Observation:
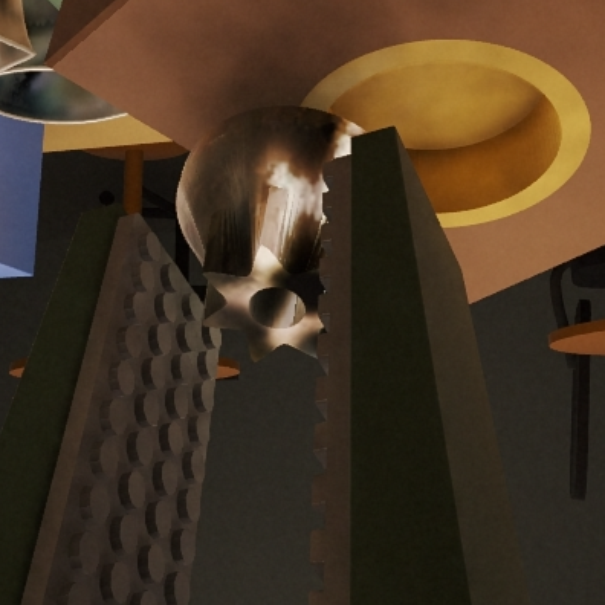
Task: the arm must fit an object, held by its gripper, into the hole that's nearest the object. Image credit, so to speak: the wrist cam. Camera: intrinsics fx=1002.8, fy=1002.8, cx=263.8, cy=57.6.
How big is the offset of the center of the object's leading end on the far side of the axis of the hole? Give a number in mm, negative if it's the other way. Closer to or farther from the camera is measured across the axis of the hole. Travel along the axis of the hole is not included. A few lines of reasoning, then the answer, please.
Leading end at (291, 198), hole at (438, 143)
Gap along the axis ≈ 7.3 mm
Pushed straight in, it lands at (294, 151)
Its miss has a component of 8.0 px farther from the camera
Scale that way ≈ 5.1 px/mm
Offset = 8.0 / 5.1 = 1.6 mm
Final answer: 1.6

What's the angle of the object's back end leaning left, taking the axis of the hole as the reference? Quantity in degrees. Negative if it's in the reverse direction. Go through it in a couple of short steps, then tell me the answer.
Leading end at (291, 198)
10 mm back along its center line: (283, 256)
If it were straight, that would be at (287, 271)
The difference has a component of 2.8 px left
At about 8.87 px/mm, that's 2.8 / 8.87 = 0.3 mm
Its back end leans asin(0.3 / 10) = 2° that way, so its leading end points right
Final answer: 2

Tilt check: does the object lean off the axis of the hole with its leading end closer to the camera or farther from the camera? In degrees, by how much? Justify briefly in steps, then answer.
If it were straight, the object would be seen about 54° from end-on
It's seen about 40° from end-on
Its back end leans 54 - 40 = 14° closer to the camera, so its leading end points farther from the camera
Final answer: 14° farther

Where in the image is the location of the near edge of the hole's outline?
(444, 60)

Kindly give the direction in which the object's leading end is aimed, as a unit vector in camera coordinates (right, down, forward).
[0.11, -0.52, 0.85]

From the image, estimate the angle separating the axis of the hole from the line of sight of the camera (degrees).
51

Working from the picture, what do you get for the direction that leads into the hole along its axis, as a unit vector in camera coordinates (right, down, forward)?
[0.06, -0.72, 0.69]
